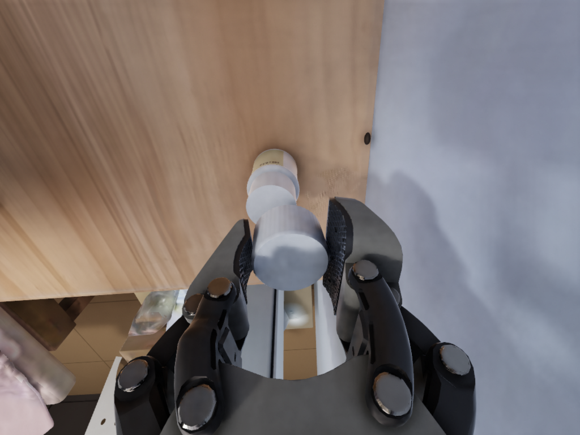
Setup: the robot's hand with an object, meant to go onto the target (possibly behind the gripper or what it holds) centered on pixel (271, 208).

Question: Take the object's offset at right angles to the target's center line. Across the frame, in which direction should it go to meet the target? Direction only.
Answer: left

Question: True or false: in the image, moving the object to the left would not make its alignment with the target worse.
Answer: True

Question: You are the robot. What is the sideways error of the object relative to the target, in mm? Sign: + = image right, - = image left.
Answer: +10.1 mm

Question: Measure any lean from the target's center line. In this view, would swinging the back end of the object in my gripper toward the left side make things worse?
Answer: No

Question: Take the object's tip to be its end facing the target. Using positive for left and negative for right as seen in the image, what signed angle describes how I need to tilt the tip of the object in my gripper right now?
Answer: -4°

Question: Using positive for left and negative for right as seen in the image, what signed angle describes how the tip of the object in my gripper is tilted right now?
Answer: 4°
